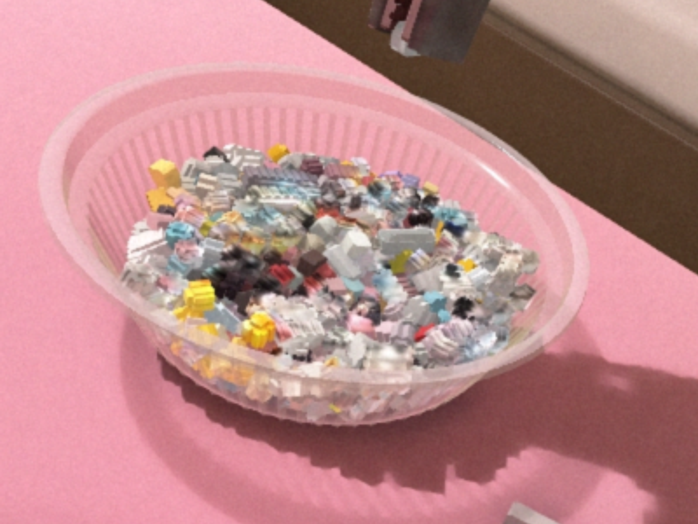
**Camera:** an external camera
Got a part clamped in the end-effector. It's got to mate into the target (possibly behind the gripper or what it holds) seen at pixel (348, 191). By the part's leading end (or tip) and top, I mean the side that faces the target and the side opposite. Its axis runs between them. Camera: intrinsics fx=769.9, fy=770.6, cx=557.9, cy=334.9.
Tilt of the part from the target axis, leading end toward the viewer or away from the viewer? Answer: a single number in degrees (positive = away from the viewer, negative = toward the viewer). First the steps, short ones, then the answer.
If it were straight, the part would be seen about 68° from end-on
It's seen about 73° from end-on
Its top leans 73 - 68 = 5° away from the viewer, so its leading end points toward the viewer
Final answer: -5
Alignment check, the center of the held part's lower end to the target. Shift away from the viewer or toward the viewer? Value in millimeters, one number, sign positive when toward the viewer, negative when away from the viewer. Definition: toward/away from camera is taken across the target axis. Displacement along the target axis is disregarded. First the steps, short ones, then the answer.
Leading end at [421, 50], target at [348, 191]
Gap along the axis ≈ 49.0 mm
Pushed straight in, it lands at [386, 196]
Its miss has a component of 4.5 px away from the viewer
Scale that way ≈ 1.76 px/mm
Offset = 4.5 / 1.76 = 2.6 mm
Final answer: 2.6
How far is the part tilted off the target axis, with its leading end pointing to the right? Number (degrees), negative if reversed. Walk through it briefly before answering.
Leading end at [421, 50]
10 mm back along its center line: [428, 13]
If it were straight, that would be at [429, 15]
The difference has a component of 1.2 px to the left
At about 3.87 px/mm, that's 1.2 / 3.87 = 0.3 mm
Its top leans asin(0.3 / 10) = 2° that way, so its leading end points to the right
Final answer: 2
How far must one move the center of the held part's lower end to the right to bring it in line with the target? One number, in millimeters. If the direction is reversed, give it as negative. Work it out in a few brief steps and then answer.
Leading end at [421, 50], target at [348, 191]
Gap along the axis ≈ 49.0 mm
Pushed straight in, it lands at [386, 196]
Its miss has a component of 37.7 px to the right
Scale that way ≈ 3.34 px/mm
Offset = 37.7 / 3.34 = 11.3 mm
Final answer: -11.3
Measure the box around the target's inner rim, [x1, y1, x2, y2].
[61, 68, 577, 369]
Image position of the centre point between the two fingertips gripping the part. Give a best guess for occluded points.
[419, 33]
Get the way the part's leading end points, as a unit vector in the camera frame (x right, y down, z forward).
[-0.30, 0.78, 0.55]
